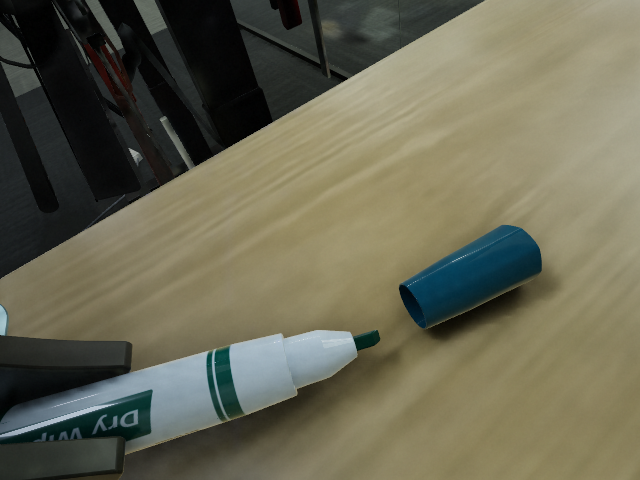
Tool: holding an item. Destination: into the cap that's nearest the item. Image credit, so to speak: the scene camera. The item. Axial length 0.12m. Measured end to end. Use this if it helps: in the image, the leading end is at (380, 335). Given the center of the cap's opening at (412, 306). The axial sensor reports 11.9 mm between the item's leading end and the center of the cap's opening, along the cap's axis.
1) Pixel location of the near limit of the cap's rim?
(418, 302)

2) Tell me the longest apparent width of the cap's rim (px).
49 px

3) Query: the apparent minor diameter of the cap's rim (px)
13 px

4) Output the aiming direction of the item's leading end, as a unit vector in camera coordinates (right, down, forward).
[0.96, -0.26, 0.10]

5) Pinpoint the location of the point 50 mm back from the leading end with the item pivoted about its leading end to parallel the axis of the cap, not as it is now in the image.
(201, 429)

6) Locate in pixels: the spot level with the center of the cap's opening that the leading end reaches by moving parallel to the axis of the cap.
(419, 314)

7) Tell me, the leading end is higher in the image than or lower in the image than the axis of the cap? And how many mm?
lower, 2.8 mm

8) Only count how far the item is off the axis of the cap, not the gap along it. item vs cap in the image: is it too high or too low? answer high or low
low

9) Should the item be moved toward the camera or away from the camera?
away from the camera

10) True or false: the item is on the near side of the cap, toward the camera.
True
